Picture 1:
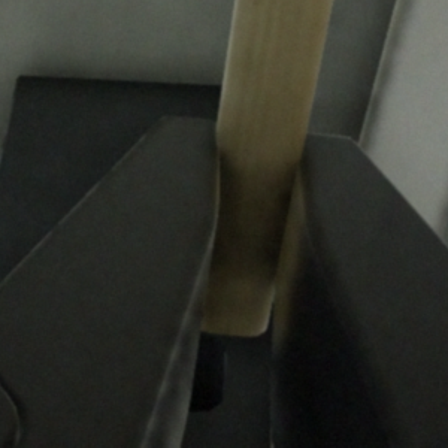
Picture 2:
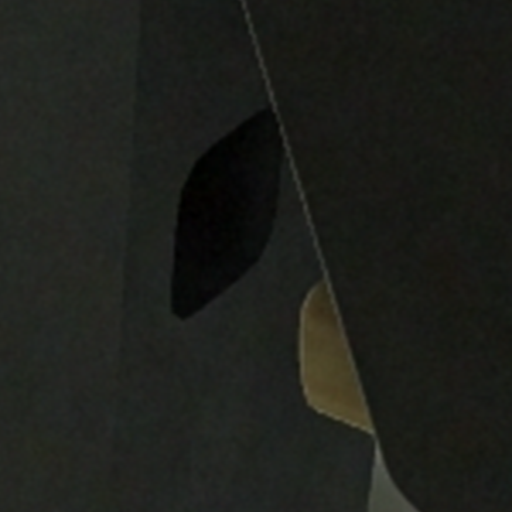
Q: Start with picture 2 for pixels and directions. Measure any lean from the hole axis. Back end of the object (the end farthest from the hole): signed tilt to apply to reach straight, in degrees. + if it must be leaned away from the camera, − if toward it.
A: 7°

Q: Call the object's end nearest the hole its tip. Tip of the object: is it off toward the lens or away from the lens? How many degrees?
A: Away from the lens, 7°

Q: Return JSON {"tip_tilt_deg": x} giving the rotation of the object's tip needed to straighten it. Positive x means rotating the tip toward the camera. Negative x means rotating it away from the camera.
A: {"tip_tilt_deg": 7}

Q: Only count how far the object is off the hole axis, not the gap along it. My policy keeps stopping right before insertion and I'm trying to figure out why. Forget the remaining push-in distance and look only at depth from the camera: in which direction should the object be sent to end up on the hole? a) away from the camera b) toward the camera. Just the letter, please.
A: a

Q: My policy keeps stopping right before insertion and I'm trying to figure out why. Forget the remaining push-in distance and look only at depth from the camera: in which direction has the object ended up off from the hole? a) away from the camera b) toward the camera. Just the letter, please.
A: b

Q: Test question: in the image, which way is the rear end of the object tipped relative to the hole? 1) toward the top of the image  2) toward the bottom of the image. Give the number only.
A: 1

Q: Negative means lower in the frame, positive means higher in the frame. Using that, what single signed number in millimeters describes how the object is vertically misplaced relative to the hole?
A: -2 mm
